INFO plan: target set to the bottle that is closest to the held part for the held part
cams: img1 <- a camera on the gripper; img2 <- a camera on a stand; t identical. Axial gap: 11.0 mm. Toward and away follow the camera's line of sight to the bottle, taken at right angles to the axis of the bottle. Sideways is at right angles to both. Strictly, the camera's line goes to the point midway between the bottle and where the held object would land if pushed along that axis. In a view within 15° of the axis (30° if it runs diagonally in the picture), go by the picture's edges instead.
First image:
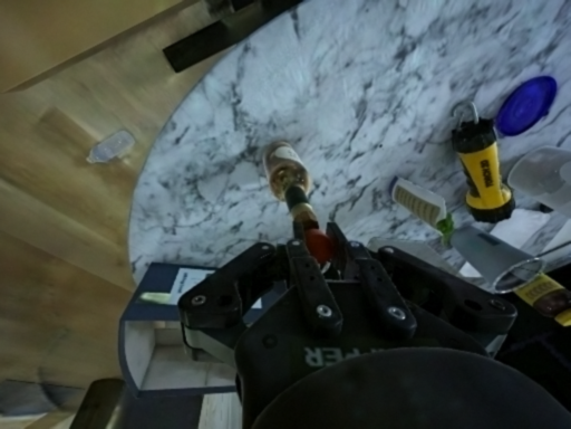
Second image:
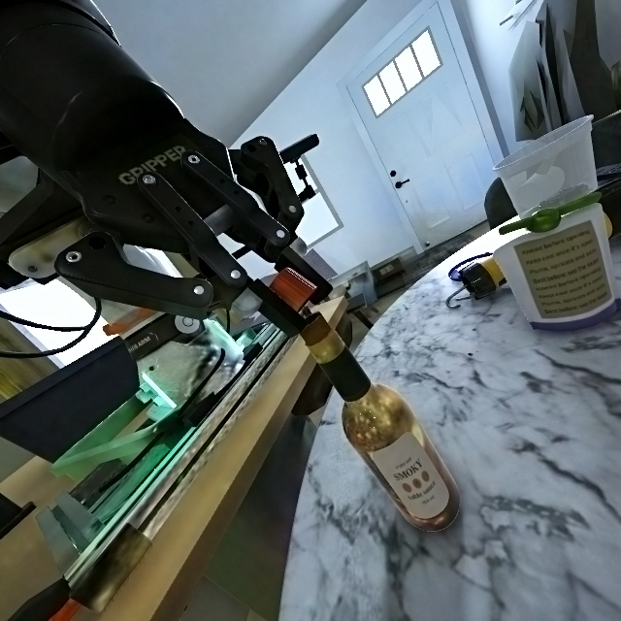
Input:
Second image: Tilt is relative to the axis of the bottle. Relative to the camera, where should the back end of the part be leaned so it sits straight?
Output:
Toward the camera
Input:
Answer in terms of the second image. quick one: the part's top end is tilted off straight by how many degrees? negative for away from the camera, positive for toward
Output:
-16.7°
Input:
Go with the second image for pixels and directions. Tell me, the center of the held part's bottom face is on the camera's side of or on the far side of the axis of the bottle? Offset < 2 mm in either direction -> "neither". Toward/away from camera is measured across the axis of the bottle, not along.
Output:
camera's side
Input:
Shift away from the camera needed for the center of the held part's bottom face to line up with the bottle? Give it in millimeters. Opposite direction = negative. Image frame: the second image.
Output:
+4.0
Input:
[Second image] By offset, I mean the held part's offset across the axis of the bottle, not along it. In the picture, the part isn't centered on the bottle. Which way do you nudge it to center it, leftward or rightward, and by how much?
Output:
Leftward, 4.5 mm
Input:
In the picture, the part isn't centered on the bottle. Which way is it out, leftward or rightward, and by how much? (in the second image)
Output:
Rightward, 4.5 mm
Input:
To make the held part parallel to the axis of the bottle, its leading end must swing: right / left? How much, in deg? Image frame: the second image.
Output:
left, 16.7°
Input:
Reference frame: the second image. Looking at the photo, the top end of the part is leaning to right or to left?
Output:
left
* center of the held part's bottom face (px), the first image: (313,242)
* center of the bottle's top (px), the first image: (308,228)
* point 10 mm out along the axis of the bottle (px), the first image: (311,236)
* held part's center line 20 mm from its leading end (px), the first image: (318,251)
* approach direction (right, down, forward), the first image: [-0.16, -0.56, 0.82]
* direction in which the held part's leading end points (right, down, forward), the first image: [-0.05, -0.20, 0.98]
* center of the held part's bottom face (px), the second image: (305,303)
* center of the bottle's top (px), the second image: (308,320)
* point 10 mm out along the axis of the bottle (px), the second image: (299,307)
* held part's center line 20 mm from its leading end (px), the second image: (278,281)
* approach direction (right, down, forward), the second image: [0.54, 0.80, 0.26]
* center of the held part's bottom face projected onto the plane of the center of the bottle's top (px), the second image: (315,318)
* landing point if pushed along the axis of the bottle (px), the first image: (309,233)
